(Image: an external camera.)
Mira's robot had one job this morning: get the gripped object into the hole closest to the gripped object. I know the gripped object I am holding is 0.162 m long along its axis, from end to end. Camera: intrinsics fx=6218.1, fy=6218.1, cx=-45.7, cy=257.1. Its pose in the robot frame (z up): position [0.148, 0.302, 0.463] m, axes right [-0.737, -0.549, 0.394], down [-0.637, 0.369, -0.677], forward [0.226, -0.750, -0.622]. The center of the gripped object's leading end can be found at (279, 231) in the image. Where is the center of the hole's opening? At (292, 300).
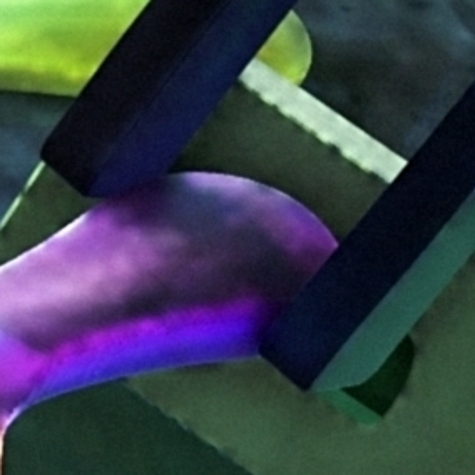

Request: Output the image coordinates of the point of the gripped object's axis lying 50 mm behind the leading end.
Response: (93, 307)
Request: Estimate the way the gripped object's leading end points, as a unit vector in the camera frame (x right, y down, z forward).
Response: [0.40, -0.15, 0.90]
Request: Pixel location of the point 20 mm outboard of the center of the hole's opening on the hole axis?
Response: (250, 294)
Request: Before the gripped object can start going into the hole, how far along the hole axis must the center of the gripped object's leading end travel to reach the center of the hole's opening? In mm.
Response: Can't tell exactly from nearly end-on: roughly 0 to 49 mm. A look from the side would help.
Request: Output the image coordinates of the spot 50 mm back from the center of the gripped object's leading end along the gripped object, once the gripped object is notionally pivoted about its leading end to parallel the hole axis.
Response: (166, 209)
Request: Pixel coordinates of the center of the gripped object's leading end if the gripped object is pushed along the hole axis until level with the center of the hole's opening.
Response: (290, 233)
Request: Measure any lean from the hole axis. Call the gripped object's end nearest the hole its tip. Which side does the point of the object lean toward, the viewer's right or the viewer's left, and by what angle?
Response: The viewer's right, 8.5°
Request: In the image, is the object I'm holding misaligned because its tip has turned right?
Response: Yes
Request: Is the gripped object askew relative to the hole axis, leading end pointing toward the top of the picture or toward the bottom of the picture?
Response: Up
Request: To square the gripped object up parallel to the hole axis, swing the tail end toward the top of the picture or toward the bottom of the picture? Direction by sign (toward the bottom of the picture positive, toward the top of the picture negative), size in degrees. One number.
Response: -10.5
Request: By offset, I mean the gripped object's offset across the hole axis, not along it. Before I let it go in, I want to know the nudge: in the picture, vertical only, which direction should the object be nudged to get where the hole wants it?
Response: Down
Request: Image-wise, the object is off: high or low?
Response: High
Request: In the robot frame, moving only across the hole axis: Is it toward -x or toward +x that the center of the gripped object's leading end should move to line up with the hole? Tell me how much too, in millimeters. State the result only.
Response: -x, 4.6 mm
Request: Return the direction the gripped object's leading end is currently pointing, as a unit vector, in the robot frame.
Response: [0.00, -0.95, -0.30]
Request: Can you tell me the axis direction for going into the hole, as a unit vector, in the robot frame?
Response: [0.00, -0.85, -0.52]
